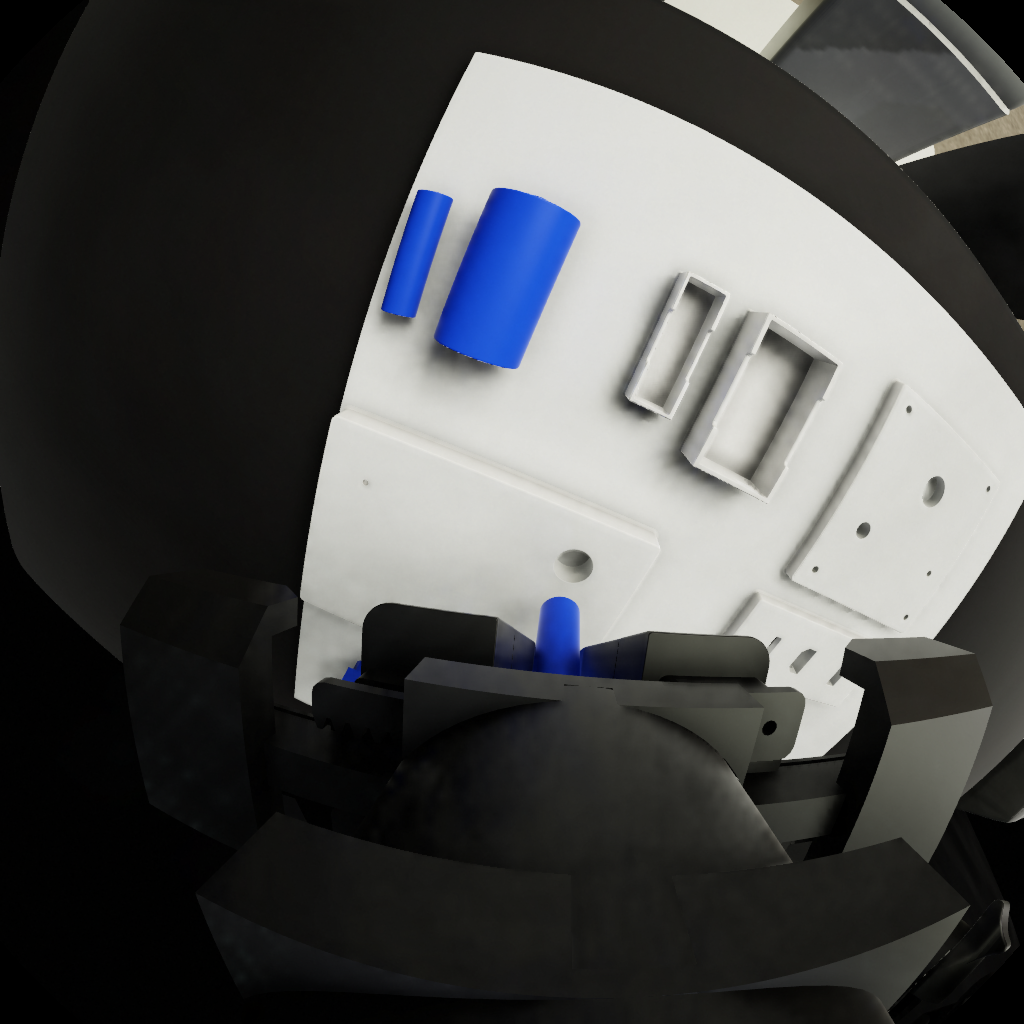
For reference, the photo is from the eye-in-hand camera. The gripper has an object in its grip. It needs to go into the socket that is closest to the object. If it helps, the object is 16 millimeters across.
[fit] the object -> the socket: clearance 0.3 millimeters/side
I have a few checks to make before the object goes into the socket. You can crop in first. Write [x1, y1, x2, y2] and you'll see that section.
[480, 510, 670, 700]
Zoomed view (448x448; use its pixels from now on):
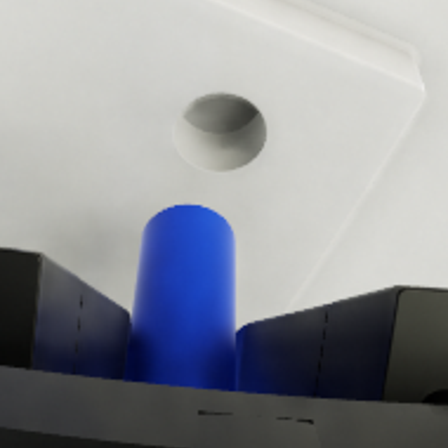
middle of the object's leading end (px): (188, 241)
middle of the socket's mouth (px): (220, 133)
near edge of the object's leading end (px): (188, 202)
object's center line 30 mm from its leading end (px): (180, 357)
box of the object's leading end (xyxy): [141, 202, 235, 279]
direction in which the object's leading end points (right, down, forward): [0.12, -0.38, 0.92]
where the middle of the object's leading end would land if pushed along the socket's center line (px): (190, 171)
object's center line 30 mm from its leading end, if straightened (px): (183, 363)
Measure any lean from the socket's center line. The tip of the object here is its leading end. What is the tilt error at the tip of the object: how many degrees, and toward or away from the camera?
2.4° away from the camera
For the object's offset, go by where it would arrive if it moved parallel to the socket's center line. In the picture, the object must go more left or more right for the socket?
More right
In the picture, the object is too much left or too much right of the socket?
Too much left
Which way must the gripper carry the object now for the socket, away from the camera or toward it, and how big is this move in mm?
Toward the camera, 8.2 mm.
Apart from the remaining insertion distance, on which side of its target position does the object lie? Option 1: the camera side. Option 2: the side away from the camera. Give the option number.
2
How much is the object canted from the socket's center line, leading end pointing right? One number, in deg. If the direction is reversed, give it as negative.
0.7
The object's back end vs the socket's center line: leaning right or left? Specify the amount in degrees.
left, 0.7°
